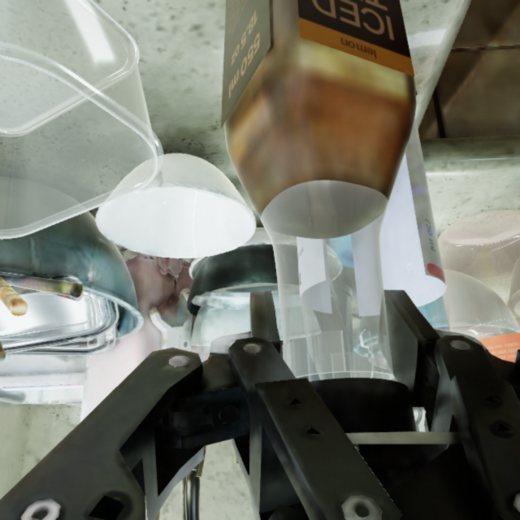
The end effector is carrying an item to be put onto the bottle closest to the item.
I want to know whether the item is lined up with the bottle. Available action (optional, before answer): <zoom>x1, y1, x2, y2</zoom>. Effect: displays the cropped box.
<zoom>250, 260, 470, 480</zoom>
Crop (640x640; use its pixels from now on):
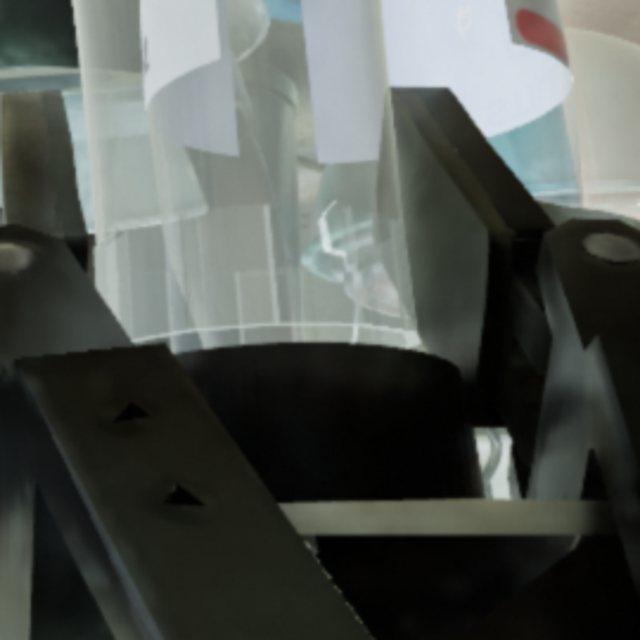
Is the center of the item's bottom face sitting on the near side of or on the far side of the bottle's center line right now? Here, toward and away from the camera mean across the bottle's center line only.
near side
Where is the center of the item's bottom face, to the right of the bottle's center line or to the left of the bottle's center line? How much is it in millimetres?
left, 0.3 mm
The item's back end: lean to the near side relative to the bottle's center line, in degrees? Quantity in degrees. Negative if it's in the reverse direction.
+6
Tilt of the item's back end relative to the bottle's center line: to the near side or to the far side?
near side
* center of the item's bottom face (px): (259, 393)
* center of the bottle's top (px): (258, 349)
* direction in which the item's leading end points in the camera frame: [-0.03, -0.88, 0.47]
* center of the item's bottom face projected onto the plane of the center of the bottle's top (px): (254, 334)
